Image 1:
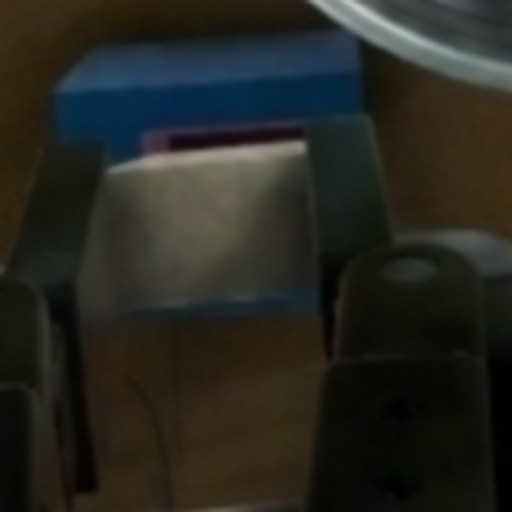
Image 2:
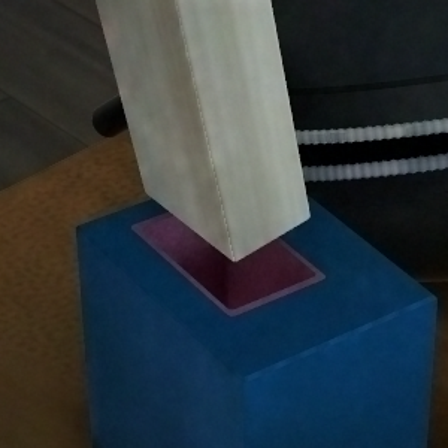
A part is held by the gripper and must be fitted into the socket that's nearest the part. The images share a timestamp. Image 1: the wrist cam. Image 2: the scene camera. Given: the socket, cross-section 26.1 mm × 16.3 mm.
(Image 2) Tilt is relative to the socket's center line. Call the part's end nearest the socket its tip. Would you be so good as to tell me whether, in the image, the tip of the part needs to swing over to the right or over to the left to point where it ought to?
It needs to swing 9° over to the left.

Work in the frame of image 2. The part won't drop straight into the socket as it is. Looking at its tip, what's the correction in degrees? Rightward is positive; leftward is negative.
-9°

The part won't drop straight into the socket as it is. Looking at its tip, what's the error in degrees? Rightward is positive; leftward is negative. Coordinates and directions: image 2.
+9°

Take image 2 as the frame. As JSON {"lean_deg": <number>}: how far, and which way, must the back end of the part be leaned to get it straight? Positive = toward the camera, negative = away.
{"lean_deg": -4}
